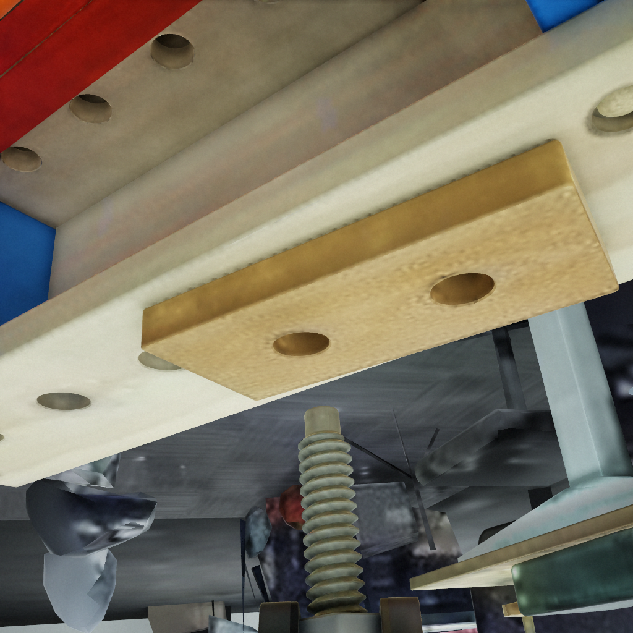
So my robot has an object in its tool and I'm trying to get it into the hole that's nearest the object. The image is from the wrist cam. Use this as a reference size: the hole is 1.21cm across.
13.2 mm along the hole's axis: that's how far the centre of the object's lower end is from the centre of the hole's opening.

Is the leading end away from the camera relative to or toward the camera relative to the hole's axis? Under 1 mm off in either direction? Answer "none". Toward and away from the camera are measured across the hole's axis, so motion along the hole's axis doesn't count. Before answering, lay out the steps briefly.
Leading end at (321, 412), hole at (301, 345)
Gap along the axis ≈ 13.2 mm
Pushed straight in, it lands at (316, 355)
Its miss has a component of 11.4 px away from the camera
Scale that way ≈ 1.92 px/mm
Offset = 11.4 / 1.92 = 5.9 mm
So: away
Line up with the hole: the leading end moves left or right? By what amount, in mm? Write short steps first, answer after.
Leading end at (321, 412), hole at (301, 345)
Gap along the axis ≈ 13.2 mm
Pushed straight in, it lands at (316, 355)
Its miss has a component of 14.1 px right
Scale that way ≈ 4.59 px/mm
Offset = 14.1 / 4.59 = 3.1 mm
So: 3.1 mm left
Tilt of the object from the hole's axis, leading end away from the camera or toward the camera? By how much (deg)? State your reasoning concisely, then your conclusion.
If it were straight, the object would be seen about 70° from end-on
It's seen about 66° from end-on
Its back end leans 70 - 66 = 4° toward the camera, so its leading end points away from the camera
So: 4° away
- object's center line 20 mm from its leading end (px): (328, 505)
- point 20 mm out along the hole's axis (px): (308, 435)
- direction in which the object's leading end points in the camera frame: [-0.07, -0.85, 0.53]
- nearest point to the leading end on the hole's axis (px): (305, 403)
